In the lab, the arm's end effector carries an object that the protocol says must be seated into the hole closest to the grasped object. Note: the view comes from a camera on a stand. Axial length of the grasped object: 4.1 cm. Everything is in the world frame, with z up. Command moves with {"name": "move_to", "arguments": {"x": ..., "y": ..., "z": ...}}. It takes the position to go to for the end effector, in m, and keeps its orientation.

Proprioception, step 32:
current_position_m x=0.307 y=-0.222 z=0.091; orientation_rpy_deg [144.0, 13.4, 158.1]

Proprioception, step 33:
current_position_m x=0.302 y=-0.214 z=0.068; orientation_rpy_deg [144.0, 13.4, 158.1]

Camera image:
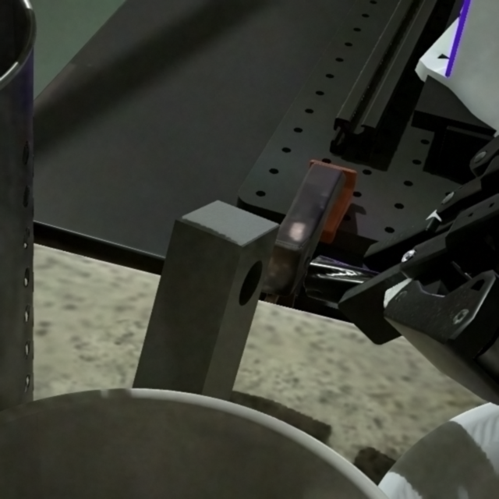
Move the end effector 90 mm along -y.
{"name": "move_to", "arguments": {"x": 0.302, "y": -0.304, "z": 0.068}}
